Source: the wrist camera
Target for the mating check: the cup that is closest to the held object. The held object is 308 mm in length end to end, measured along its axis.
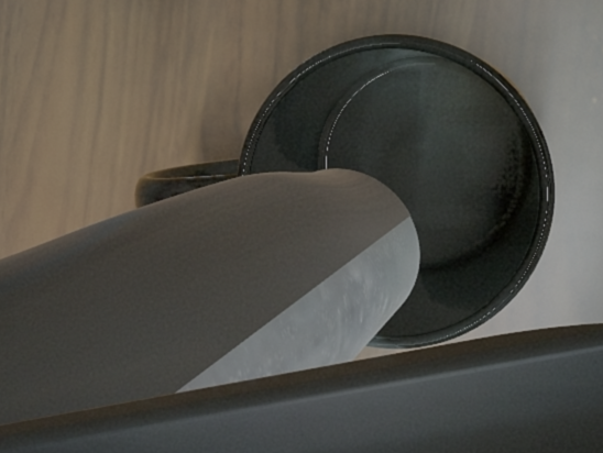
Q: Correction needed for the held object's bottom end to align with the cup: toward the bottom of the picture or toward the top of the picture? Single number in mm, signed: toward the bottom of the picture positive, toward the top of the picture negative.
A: -13
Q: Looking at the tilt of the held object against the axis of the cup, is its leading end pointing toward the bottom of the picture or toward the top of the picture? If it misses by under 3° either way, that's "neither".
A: neither
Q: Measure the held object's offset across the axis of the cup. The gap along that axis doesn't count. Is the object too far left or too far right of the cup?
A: left
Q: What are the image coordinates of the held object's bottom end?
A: (339, 249)
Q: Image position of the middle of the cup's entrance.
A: (385, 198)
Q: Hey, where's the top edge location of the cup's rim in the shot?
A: (390, 45)
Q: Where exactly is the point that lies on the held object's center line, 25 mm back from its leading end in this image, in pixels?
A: (308, 270)
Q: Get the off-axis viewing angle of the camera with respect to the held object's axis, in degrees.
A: 22
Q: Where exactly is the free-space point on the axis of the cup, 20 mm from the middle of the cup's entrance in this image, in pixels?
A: (374, 209)
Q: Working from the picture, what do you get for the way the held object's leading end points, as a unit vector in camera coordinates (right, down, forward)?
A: [0.40, -0.21, 0.89]
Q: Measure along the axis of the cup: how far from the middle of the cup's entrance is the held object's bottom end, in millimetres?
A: Hard to tell when looking along the axis: roughly 0 to 22 mm. A look from the side would help.
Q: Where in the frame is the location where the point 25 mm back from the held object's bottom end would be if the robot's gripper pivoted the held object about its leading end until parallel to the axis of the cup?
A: (319, 269)
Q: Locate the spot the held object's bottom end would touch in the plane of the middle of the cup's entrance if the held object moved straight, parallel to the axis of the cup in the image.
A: (348, 240)
